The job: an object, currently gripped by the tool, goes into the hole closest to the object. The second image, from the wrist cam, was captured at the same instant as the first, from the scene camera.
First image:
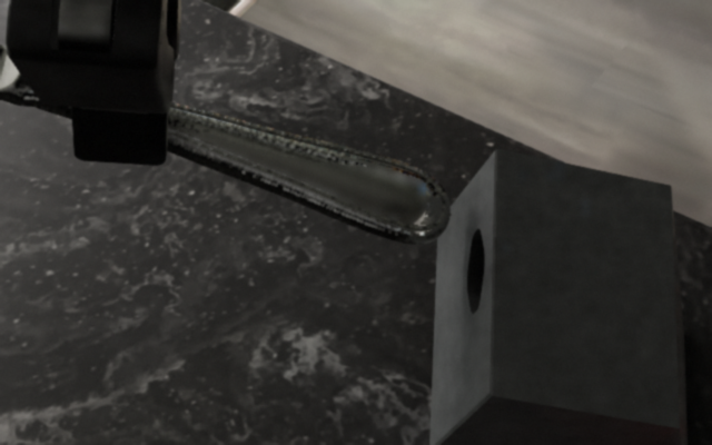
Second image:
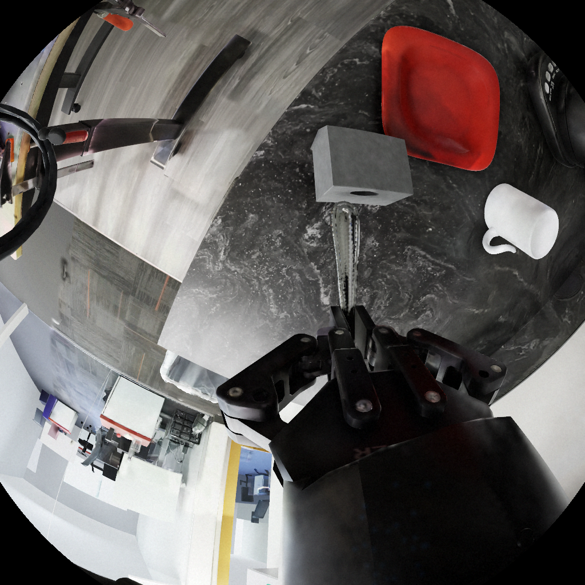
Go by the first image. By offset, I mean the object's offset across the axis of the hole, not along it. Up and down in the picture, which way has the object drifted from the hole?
Up
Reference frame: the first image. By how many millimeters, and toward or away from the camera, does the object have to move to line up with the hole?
11.0 mm toward the camera.
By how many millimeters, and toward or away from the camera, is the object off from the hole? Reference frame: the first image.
11.0 mm away from the camera.
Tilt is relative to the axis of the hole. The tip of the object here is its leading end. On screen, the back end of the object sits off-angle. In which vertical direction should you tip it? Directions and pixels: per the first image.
Down
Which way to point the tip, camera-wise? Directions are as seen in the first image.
Toward the camera.
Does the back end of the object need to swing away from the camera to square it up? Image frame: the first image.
Yes
